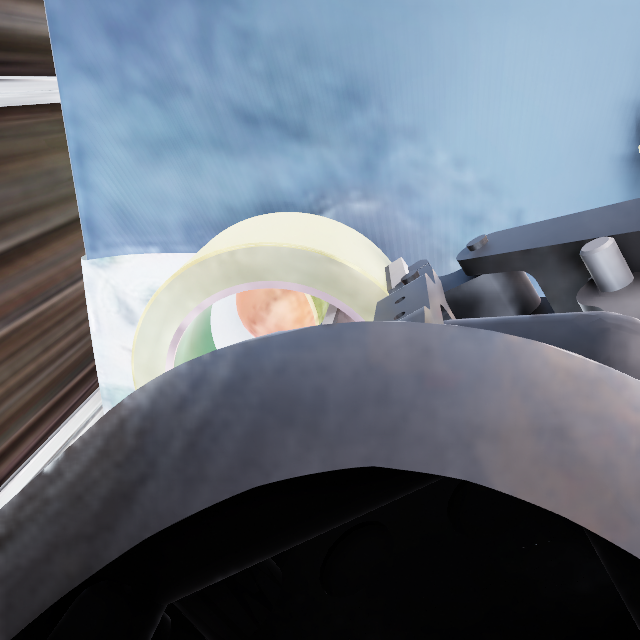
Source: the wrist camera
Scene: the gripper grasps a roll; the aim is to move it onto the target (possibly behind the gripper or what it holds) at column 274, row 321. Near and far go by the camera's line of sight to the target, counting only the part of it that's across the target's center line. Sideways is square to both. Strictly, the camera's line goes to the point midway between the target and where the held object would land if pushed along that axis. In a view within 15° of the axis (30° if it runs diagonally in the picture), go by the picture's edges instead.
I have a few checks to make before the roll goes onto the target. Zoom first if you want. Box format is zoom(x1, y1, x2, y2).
zoom(80, 160, 470, 550)
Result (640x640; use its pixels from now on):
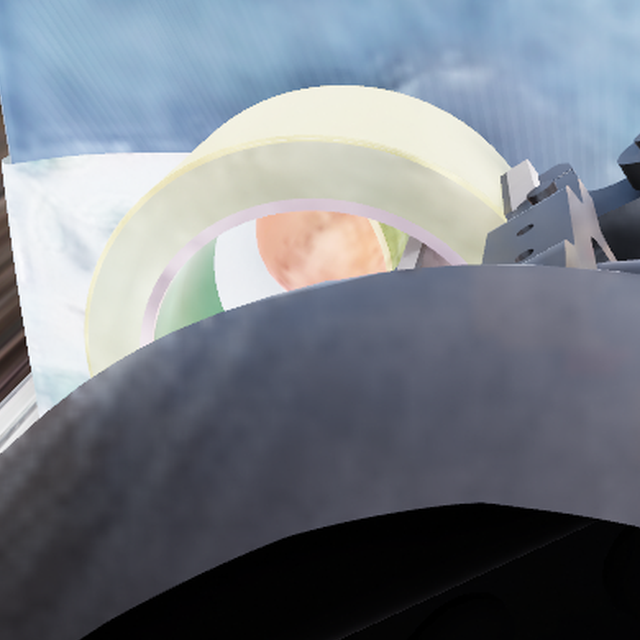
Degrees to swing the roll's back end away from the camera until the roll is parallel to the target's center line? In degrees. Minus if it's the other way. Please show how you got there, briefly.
If it were straight, the roll would be seen about 30° from end-on
It's seen about 26° from end-on
Its back end leans 30 - 26 = 4° towards the camera, so its leading end points away from the camera
So: 4
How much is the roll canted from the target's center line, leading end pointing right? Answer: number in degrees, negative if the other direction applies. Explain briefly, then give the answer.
Leading end at [350, 279]
10 mm back along its center line: [346, 295]
If it were straight, that would be at [343, 297]
The difference has a component of 1.8 px right
At about 3.89 px/mm, that's 1.8 / 3.89 = 0.5 mm
Its back end leans asin(0.5 / 10) = 3° that way, so its leading end points left
So: -3
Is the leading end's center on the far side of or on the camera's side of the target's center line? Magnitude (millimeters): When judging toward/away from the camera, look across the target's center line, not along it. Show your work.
Leading end at [350, 279], target at [318, 265]
Gap along the axis ≈ 7.4 mm
Pushed straight on, it lands at [355, 266]
Its miss has a component of 13.5 px towards the camera
Scale that way ≈ 3.11 px/mm
Offset = 13.5 / 3.11 = 4.3 mm
So: Camera's side, 4.3 mm
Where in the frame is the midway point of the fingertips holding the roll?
[495, 241]
